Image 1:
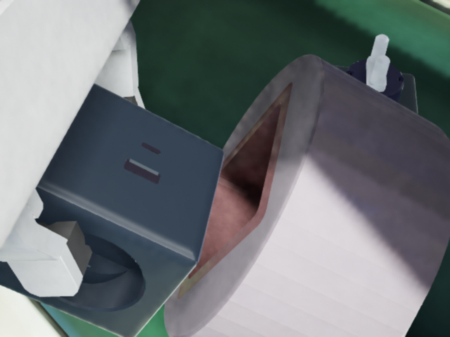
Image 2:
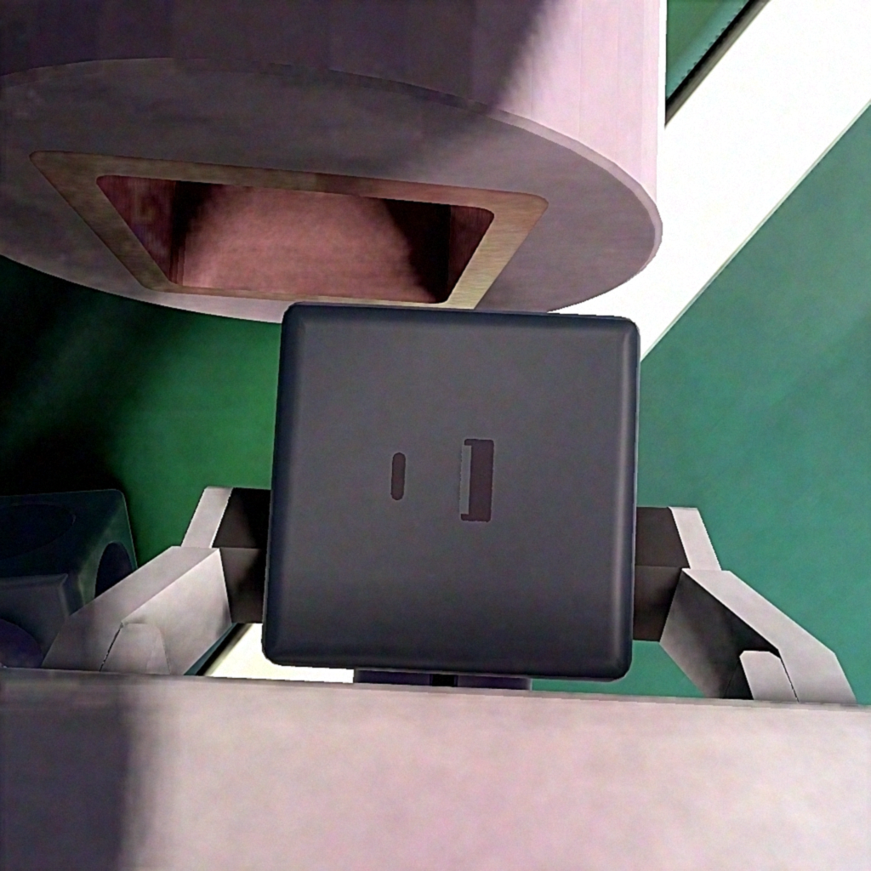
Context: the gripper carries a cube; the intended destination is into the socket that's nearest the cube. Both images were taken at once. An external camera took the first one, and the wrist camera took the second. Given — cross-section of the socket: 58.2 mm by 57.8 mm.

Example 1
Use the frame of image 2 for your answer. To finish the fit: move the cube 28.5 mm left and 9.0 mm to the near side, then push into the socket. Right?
Not yet. Turn the cube 8° clockwise, as seen from its back end. Then make that move, and guide it straight in.

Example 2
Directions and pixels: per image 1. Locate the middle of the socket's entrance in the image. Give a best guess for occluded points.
(234, 191)

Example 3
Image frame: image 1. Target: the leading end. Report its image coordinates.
(182, 246)

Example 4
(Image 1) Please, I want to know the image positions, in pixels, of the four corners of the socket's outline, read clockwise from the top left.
(283, 99), (258, 212), (186, 281), (217, 175)

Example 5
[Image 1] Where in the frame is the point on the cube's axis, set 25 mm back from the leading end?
(121, 217)

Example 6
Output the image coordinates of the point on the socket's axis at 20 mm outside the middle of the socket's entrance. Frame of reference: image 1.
(189, 168)

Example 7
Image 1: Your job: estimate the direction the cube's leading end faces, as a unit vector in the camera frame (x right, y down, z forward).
[0.87, 0.45, 0.21]

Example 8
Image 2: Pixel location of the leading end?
(458, 337)

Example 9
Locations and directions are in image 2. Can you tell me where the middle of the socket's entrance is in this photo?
(306, 253)

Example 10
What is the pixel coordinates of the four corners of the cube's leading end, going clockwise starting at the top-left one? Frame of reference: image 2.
(288, 293), (636, 309), (576, 367), (334, 356)

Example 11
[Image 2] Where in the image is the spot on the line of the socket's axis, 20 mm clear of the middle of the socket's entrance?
(300, 364)

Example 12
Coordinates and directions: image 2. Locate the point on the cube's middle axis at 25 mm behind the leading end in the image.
(452, 468)

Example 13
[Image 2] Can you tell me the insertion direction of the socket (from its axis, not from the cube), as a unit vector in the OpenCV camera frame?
[0.04, -1.00, 0.09]

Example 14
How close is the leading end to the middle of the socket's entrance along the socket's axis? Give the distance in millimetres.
11.6 mm

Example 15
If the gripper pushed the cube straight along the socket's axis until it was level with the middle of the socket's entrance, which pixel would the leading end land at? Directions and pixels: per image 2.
(460, 277)

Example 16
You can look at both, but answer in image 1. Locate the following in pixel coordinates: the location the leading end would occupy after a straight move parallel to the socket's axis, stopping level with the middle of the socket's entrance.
(210, 259)
